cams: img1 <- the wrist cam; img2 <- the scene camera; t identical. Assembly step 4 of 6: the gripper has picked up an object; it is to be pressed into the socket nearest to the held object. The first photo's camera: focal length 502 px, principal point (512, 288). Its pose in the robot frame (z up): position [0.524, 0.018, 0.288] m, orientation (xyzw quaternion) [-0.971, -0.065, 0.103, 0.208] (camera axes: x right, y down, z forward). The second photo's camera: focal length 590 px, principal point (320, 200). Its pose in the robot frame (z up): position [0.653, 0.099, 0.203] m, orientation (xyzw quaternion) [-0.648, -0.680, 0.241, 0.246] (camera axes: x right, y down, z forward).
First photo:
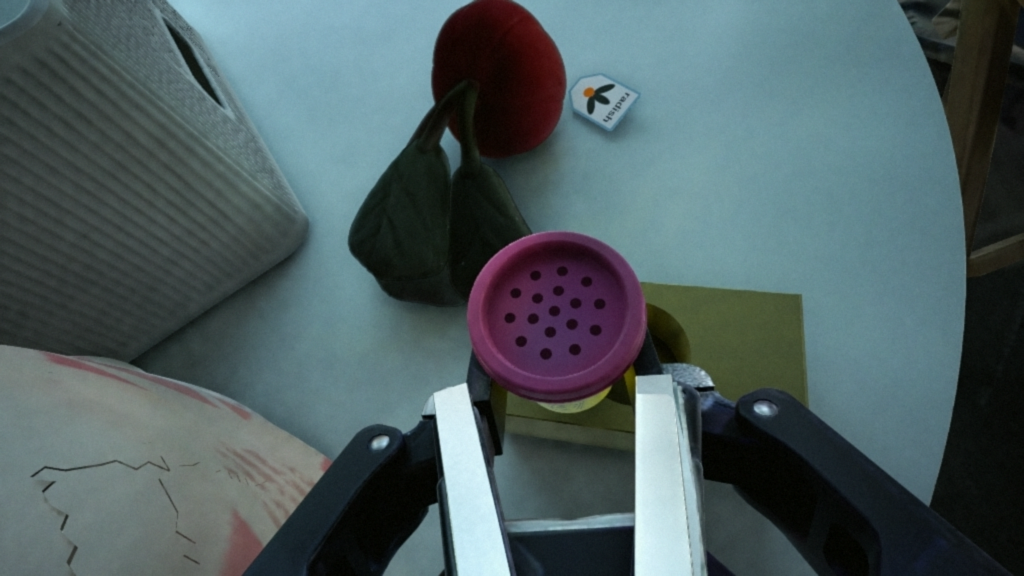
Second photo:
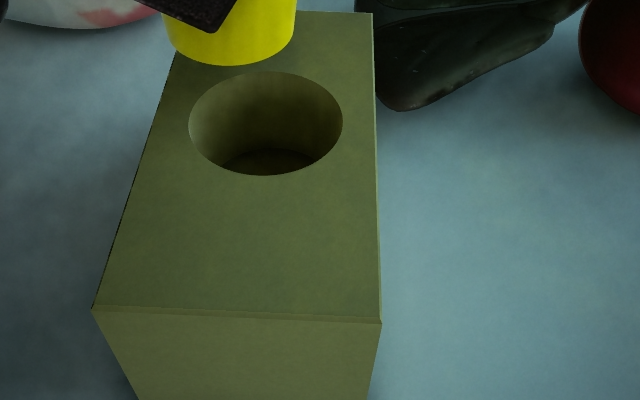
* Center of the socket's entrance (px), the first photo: (633, 351)
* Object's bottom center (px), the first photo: (567, 364)
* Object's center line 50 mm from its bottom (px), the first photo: (554, 312)
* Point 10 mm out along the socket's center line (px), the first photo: (634, 343)
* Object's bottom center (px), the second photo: (230, 27)
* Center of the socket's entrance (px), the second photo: (266, 119)
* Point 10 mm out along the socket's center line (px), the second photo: (264, 91)
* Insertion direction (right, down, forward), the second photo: [-0.02, 0.65, 0.76]
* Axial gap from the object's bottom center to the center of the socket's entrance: 13.2 mm
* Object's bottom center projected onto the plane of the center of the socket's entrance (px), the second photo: (234, 64)
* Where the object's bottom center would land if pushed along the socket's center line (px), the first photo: (569, 373)
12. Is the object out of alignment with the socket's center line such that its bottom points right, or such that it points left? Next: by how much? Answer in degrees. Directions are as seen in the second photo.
Left, 1°
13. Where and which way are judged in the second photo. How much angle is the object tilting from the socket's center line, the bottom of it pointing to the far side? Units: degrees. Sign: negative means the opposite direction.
0
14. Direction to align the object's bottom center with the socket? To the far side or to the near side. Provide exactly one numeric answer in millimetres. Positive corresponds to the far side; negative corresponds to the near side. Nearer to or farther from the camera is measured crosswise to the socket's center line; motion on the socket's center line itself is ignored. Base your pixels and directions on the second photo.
-25.9
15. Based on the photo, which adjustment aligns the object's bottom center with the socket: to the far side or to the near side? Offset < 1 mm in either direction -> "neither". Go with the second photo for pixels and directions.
Near side
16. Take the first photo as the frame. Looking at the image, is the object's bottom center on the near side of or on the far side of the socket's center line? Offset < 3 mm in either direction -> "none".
Near side
